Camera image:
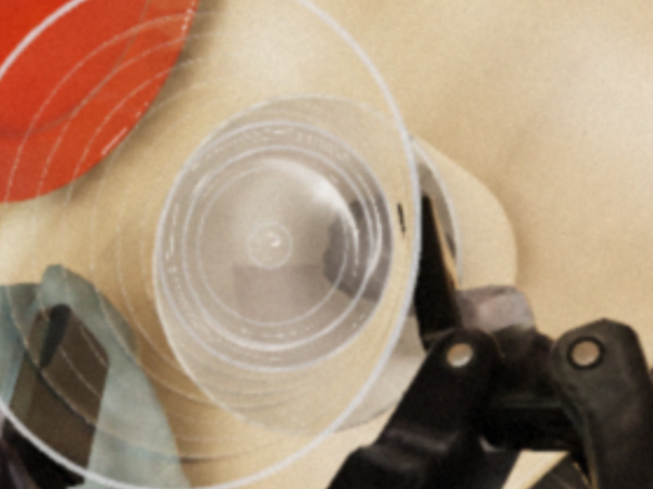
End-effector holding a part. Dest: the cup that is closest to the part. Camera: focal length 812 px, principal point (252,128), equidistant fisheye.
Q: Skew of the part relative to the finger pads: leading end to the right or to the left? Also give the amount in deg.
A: right, 3°

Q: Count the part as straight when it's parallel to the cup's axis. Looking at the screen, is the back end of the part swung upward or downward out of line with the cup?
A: upward

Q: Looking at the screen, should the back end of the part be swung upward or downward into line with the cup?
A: downward

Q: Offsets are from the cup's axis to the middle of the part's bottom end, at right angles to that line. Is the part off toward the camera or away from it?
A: toward

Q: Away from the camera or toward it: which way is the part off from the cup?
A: toward

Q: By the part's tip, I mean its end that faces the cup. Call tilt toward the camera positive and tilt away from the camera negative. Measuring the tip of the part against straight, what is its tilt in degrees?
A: -8°

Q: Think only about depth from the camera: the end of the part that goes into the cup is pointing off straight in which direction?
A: Away from the camera
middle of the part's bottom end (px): (274,247)
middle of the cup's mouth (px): (292,263)
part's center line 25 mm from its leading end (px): (236,240)
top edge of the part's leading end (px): (278,128)
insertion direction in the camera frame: [0.50, 0.15, 0.86]
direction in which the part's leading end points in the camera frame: [0.37, 0.19, 0.91]
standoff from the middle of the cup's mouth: 24.8 mm
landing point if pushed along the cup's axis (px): (317,248)
